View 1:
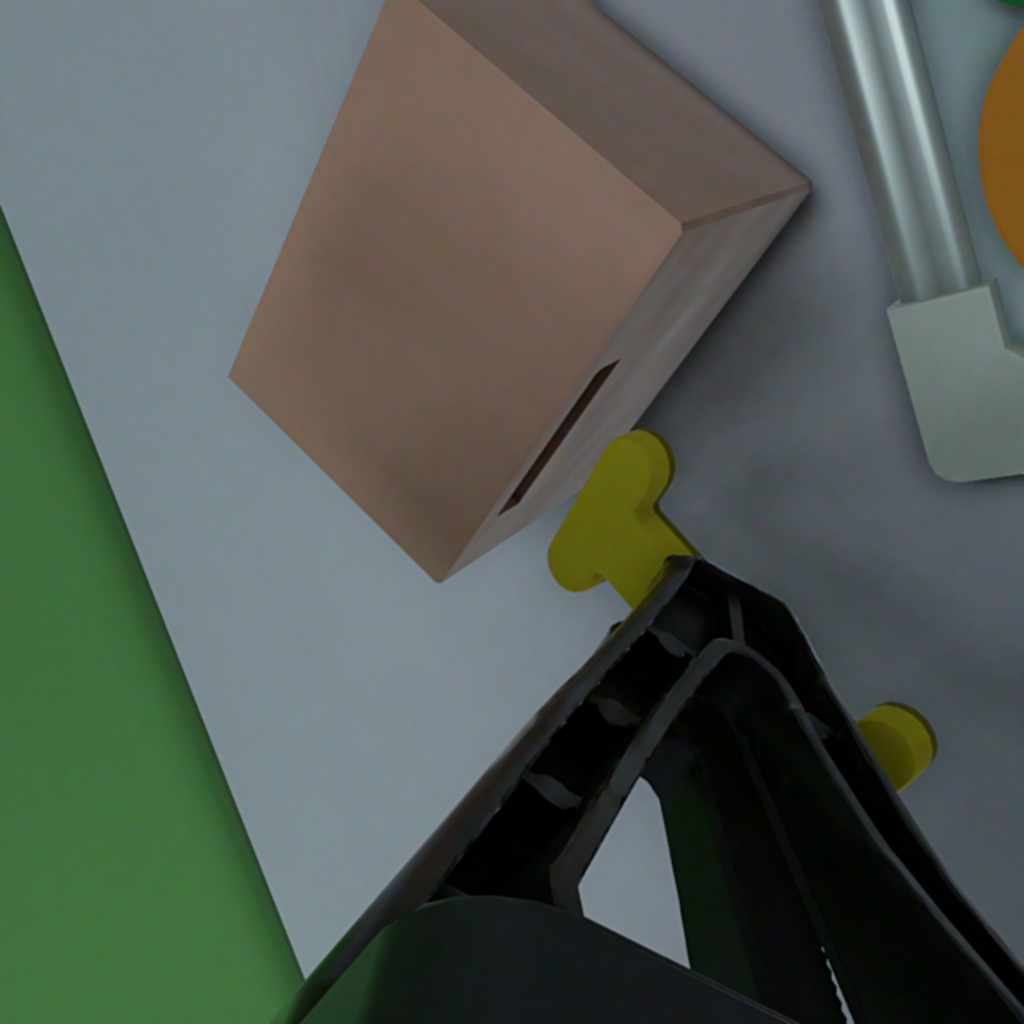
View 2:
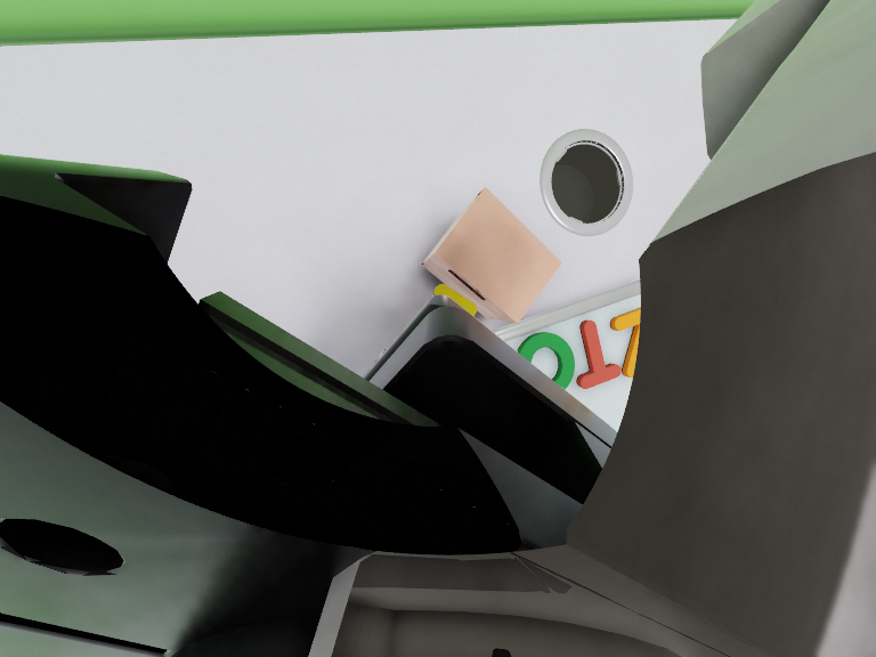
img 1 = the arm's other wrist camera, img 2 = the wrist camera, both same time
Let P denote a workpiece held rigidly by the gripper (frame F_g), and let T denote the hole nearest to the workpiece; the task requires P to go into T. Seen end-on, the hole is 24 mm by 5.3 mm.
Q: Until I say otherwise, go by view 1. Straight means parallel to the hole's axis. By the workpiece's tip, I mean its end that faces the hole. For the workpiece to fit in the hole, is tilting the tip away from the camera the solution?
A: No
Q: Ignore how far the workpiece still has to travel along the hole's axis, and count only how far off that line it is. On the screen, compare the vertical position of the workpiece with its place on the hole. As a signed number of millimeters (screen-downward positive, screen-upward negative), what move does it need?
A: -1.7 mm
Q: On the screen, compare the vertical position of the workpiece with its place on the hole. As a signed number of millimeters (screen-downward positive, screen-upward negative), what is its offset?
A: +1.7 mm
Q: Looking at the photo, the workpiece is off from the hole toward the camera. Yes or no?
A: Yes
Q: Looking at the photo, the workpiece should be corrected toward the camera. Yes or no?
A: No
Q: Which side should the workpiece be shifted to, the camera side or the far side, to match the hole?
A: The far side, 1.1 mm.
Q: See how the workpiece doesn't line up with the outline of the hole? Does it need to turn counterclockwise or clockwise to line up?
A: clockwise
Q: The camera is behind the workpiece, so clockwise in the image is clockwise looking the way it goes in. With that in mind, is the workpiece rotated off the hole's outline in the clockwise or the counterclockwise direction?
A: It's rotated off in the counterclockwise direction.
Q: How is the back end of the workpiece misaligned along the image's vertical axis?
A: Tilted down
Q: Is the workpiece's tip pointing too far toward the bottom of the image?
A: No
